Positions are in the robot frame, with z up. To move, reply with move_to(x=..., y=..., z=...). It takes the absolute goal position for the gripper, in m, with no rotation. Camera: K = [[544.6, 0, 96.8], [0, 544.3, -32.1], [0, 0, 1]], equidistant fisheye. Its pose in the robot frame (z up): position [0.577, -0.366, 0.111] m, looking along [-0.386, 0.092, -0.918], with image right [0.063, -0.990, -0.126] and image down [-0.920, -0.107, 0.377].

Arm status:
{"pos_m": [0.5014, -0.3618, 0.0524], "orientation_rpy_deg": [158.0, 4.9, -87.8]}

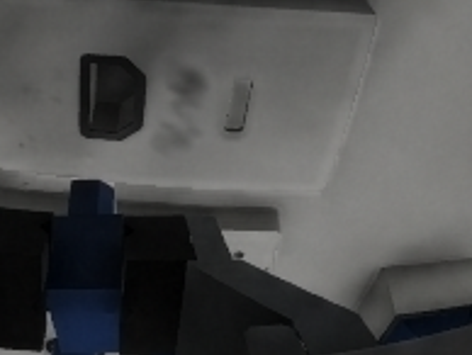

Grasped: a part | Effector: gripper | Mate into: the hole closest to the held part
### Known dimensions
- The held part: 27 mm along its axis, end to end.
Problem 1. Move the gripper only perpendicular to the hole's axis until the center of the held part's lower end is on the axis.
move_to(x=0.5131, y=-0.3615, z=0.0524)

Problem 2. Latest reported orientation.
[158.0, 4.9, -87.8]

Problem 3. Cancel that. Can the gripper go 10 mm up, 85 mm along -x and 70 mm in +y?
move_to(x=0.4164, y=-0.2918, z=0.0624)
